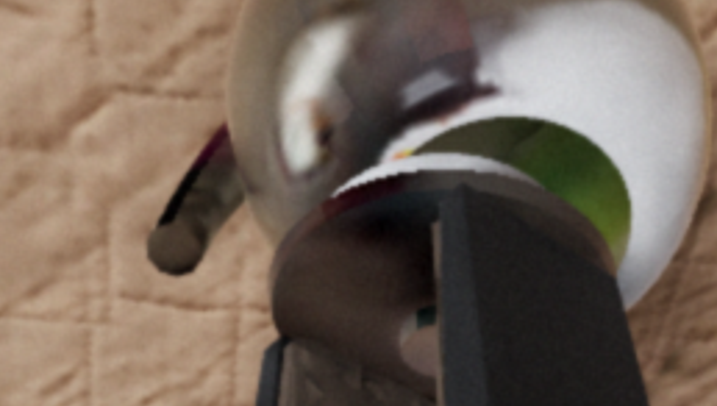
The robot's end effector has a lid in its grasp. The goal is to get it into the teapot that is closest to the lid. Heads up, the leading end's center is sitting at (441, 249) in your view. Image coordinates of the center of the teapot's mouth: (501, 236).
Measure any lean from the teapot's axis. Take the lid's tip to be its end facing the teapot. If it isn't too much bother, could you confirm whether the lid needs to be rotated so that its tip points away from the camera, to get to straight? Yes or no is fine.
Yes
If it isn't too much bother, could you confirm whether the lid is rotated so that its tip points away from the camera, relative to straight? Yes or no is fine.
No
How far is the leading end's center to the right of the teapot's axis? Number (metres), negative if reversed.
-0.0088
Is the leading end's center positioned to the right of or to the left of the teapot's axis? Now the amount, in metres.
left, 0.0088 m
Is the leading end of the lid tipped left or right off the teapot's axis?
right
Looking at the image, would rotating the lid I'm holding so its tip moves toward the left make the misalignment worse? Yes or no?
No
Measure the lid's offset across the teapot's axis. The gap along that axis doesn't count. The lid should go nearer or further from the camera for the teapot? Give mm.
Further, 6.1 mm.
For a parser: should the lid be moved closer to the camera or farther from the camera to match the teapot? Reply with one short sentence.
It should be moved farther from the camera.
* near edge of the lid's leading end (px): (413, 155)
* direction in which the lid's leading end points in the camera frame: [-0.04, -0.71, 0.71]
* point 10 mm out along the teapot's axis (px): (511, 274)
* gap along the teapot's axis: 0.0090 m
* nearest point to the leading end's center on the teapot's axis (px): (510, 270)
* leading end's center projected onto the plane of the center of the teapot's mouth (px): (435, 215)
